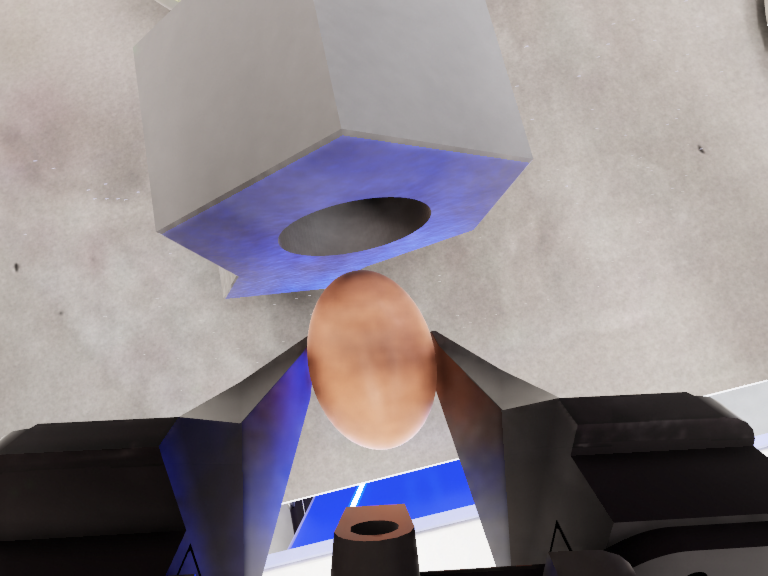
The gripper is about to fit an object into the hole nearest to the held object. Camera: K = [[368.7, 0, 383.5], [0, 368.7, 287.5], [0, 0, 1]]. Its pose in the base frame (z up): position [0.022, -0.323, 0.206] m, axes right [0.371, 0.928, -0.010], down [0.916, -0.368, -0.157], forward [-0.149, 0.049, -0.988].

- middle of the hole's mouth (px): (356, 231)
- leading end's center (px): (353, 270)
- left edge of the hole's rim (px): (280, 246)
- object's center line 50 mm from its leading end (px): (383, 412)
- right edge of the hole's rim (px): (430, 216)
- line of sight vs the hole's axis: 72 degrees
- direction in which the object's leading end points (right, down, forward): [-0.21, -0.98, -0.03]
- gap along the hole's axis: 10 mm
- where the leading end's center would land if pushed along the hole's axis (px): (347, 242)

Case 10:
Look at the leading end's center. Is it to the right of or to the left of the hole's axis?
left

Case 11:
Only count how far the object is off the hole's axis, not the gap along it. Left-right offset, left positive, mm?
4 mm

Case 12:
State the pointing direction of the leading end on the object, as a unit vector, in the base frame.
[-0.97, 0.16, 0.18]

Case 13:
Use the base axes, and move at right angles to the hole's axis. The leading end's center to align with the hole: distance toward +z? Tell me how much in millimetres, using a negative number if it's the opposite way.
10

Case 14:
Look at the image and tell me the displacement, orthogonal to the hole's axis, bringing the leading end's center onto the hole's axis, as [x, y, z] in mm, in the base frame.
[0.7, 4.0, 9.5]

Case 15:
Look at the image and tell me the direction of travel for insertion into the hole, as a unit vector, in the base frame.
[-0.99, 0.16, 0.00]

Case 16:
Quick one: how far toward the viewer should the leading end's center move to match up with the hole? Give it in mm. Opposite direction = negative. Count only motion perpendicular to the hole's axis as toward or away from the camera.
10

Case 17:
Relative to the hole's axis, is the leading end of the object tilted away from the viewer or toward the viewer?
toward

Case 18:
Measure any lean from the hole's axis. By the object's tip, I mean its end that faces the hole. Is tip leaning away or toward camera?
toward
